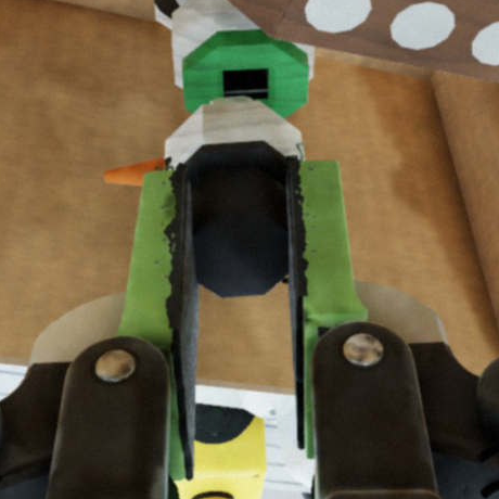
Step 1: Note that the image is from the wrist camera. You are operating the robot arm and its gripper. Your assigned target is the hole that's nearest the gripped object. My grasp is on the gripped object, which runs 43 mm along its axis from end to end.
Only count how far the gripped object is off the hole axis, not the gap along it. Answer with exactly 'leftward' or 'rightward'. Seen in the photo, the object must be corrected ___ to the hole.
rightward

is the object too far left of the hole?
yes

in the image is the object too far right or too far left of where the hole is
too far left

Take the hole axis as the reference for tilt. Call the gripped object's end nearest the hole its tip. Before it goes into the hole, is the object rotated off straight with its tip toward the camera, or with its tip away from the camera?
It's rotated with its tip away from the camera.

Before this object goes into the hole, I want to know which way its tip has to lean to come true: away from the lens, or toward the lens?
Toward the lens

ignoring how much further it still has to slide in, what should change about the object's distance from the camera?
make it farther
